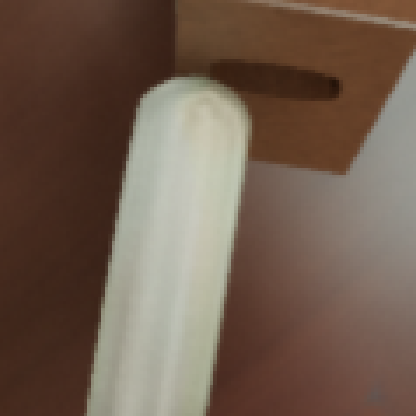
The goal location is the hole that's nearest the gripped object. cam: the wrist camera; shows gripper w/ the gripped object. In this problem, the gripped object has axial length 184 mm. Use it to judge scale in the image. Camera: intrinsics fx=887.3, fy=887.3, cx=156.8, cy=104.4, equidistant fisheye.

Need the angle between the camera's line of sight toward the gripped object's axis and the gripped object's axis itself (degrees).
54 degrees
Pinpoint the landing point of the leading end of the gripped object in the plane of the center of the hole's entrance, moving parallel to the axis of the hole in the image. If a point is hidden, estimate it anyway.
(201, 75)
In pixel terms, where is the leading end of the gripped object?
(200, 82)
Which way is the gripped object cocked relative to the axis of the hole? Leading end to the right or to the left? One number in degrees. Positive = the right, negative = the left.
-1
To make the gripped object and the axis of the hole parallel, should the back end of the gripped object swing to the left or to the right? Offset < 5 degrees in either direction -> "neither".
neither
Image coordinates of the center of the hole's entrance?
(275, 81)
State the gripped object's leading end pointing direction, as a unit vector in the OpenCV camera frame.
[0.16, -0.81, 0.57]
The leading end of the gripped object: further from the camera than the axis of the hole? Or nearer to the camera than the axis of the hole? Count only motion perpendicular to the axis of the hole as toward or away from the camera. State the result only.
Further
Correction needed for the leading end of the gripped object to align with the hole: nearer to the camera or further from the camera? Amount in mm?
Nearer, 2 mm
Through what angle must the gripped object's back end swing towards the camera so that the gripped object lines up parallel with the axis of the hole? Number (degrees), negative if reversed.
-11
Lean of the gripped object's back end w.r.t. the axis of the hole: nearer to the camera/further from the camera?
Nearer
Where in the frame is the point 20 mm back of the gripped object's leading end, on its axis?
(181, 193)
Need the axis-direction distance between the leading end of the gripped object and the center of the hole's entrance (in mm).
1 mm
